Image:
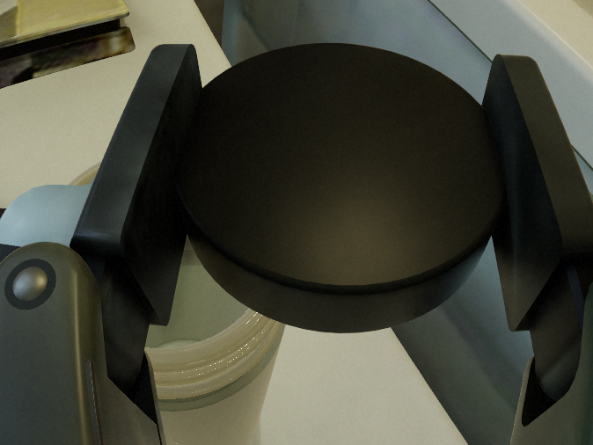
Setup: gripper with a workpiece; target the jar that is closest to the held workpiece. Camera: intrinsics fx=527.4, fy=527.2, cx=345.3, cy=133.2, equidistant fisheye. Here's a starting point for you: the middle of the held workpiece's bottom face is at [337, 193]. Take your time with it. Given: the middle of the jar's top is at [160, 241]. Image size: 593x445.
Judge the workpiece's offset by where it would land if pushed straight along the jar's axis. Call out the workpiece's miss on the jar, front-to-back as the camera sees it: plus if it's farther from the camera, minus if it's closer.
+8 mm
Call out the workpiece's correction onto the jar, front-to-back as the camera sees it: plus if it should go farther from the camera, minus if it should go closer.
-8 mm
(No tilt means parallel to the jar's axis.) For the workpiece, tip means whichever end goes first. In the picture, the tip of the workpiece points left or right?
right
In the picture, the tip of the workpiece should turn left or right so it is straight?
left
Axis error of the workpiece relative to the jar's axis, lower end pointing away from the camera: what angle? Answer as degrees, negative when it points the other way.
0
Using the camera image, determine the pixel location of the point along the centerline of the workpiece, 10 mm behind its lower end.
[340, 153]
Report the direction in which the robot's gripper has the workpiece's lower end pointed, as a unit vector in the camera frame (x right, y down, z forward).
[-0.06, 0.70, 0.71]
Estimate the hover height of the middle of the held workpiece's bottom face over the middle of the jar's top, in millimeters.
7
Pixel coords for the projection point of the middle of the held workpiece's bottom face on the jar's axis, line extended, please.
[157, 217]
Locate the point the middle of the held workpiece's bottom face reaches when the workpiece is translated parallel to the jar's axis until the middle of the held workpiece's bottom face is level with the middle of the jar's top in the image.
[329, 217]
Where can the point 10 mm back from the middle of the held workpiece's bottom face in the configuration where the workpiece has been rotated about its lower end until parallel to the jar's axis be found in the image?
[349, 154]
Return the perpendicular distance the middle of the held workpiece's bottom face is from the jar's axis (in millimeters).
30
